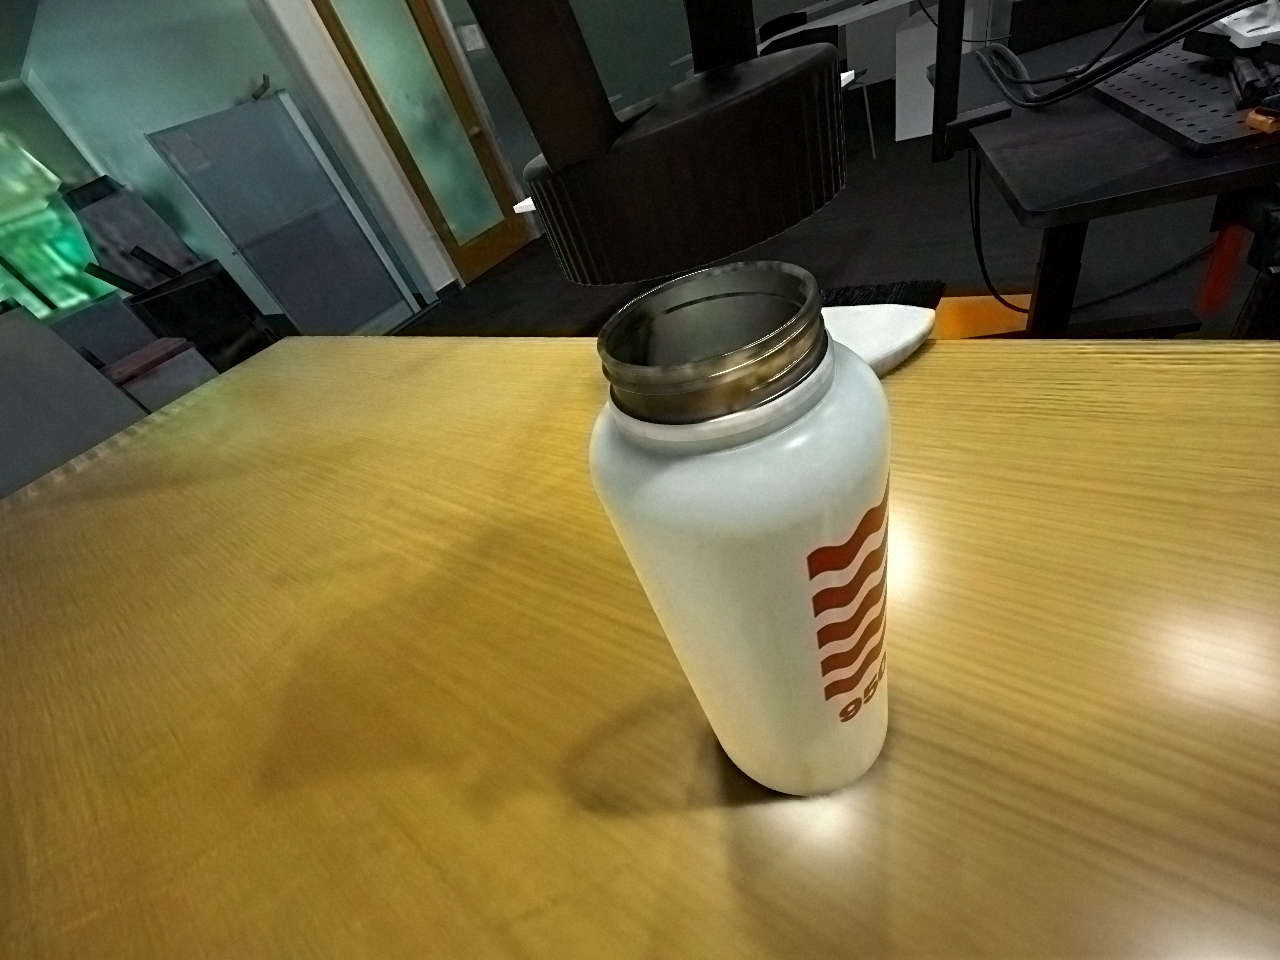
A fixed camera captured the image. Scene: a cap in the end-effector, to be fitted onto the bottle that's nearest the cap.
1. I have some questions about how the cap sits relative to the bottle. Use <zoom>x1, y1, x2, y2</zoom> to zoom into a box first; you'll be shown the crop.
<zoom>370, 0, 920, 550</zoom>
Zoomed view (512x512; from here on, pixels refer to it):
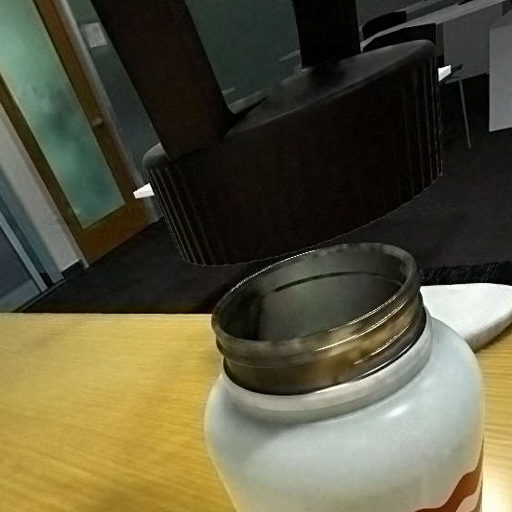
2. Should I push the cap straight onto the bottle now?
No. Shift the cap 3.5 mm left and 1.8 mm towards the camera. Then guide it straight on.
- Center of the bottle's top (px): [307, 287]
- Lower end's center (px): [302, 205]
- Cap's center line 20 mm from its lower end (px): [280, 115]
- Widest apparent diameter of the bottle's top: 214 px
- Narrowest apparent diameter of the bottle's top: 84 px
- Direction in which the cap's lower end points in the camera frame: [0.32, 0.73, 0.60]
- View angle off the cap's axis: 76 degrees
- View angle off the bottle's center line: 68 degrees
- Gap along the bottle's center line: 20.5 mm
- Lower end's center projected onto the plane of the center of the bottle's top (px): [319, 281]
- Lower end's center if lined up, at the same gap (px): [289, 211]
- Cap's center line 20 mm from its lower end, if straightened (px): [282, 115]
